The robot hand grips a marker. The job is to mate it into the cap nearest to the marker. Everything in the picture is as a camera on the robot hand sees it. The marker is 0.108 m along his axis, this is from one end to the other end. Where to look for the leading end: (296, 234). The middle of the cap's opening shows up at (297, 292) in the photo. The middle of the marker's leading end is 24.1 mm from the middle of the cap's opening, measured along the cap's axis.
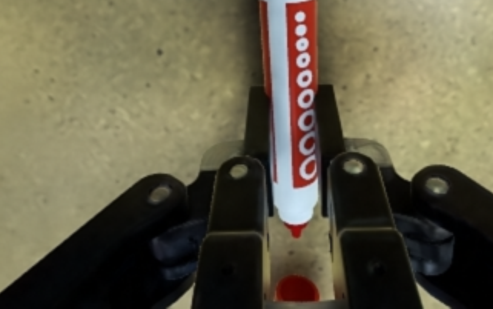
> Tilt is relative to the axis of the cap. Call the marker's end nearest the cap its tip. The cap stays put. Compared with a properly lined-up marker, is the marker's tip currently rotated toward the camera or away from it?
The tip is rotated 4.9° away from the camera.

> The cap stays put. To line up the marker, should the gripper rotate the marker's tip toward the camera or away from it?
Rotate the tip 4.9° toward the camera.

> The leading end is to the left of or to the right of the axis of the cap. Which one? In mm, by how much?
3.2 mm left

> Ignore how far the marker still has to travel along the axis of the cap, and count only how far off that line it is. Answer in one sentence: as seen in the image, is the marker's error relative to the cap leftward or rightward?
Its error is leftward.

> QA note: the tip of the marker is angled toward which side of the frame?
Right

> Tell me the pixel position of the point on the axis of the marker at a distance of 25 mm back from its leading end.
(294, 175)

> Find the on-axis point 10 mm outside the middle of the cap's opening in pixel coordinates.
(300, 269)

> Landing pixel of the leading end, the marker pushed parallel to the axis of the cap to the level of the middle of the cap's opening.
(289, 290)

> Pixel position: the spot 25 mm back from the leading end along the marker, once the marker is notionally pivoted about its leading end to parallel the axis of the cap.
(304, 173)
